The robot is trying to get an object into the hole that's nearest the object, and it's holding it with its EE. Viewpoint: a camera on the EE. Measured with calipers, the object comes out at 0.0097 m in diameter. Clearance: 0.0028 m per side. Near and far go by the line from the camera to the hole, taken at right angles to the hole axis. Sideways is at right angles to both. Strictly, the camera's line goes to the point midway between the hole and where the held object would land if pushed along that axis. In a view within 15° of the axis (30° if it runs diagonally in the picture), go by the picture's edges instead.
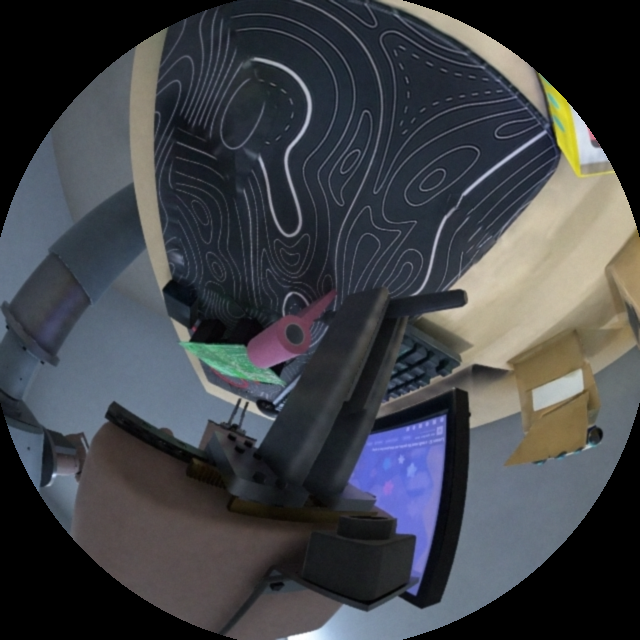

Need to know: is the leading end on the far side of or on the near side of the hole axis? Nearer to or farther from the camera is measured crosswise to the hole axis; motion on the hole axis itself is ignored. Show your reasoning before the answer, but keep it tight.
Leading end at [312, 320], hole at [294, 334]
Gap along the axis ≈ 20.6 mm
Pushed straight in, it lands at [295, 330]
Its miss has a component of 2.6 px to the far side
Scale that way ≈ 1.06 px/mm
Offset = 2.6 / 1.06 = 2.5 mm
Final answer: far side
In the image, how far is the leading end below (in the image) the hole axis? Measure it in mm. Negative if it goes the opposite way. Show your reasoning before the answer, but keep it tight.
Leading end at [312, 320], hole at [294, 334]
Gap along the axis ≈ 20.6 mm
Pushed straight in, it lands at [295, 330]
Its miss has a component of 2.6 px toward the top of the picture
Scale that way ≈ 1.37 px/mm
Offset = 2.6 / 1.37 = 1.9 mm
Final answer: -1.9
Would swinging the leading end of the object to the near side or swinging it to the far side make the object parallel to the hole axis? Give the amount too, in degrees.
near side, 12 degrees
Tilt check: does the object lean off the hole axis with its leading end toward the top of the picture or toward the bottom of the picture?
up
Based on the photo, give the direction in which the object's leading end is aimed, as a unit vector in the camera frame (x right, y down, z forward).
[-0.58, 0.09, 0.81]
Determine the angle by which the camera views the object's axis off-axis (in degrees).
34 degrees
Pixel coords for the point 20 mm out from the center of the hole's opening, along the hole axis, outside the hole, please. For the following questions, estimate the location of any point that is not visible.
[311, 325]
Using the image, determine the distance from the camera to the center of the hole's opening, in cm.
16.6 cm
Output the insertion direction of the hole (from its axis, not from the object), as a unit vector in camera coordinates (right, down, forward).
[-0.63, 0.35, 0.70]
